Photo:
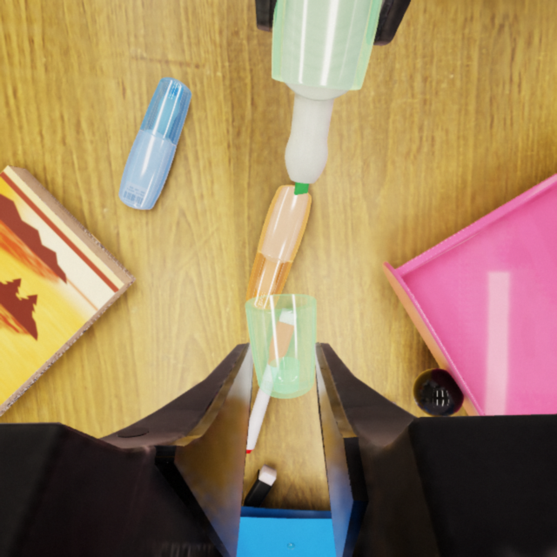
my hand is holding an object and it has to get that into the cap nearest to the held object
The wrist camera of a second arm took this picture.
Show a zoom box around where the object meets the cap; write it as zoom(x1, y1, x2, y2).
zoom(110, 70, 450, 410)
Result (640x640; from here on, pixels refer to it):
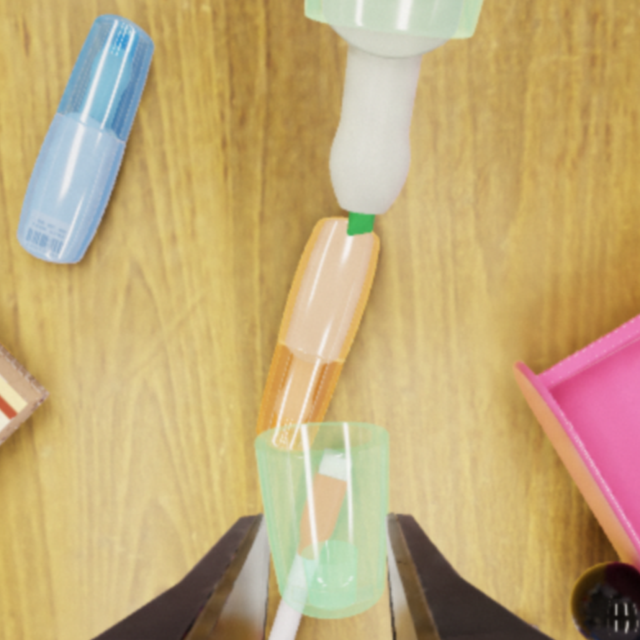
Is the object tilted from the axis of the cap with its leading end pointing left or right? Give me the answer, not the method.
left
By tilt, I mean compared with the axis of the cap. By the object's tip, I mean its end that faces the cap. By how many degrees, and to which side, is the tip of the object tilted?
10° to the left
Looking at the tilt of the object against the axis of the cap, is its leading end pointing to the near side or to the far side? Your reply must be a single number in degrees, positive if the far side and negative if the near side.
13
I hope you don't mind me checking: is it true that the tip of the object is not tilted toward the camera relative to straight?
Yes
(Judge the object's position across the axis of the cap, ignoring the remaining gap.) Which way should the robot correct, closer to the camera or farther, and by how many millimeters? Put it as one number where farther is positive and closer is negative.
-2.5 mm
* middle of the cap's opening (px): (321, 437)
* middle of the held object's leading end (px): (358, 236)
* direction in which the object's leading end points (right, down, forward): [-0.11, 0.83, 0.55]
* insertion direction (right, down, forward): [0.06, 0.93, 0.36]
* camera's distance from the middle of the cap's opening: 14.4 cm
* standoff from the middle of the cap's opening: 36.1 mm
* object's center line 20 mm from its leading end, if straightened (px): (353, 113)
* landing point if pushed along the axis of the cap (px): (366, 429)
